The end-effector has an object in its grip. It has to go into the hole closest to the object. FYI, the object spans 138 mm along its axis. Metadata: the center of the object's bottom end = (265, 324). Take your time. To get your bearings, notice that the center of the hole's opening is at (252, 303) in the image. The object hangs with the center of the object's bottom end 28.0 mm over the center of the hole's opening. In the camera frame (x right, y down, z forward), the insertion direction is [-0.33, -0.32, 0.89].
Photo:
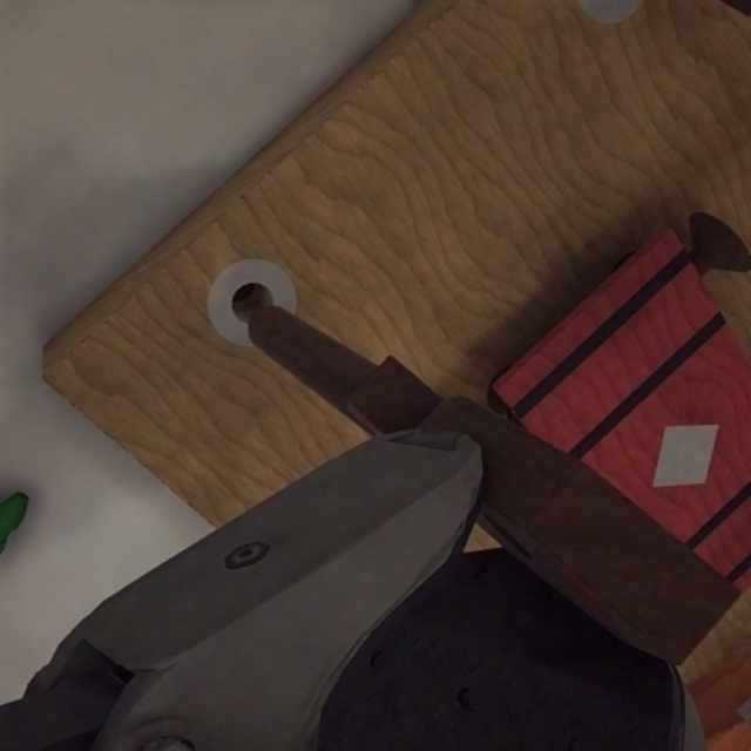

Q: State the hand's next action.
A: Swing the object's rear end 6° to the left and 2° toward the bottom of the picture, pivoting on its leading end. Shift the object 2.8 mm to the right and 2.3 mm toward the bottom of the picture. Then slide it straight in.
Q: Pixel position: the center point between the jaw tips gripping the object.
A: (510, 479)
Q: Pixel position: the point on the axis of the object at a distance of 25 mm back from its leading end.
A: (303, 350)
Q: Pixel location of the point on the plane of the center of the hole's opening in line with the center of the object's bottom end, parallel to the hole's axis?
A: (241, 296)
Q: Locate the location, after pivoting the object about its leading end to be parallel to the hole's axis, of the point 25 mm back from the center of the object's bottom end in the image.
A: (291, 356)
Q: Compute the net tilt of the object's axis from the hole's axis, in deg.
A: 6
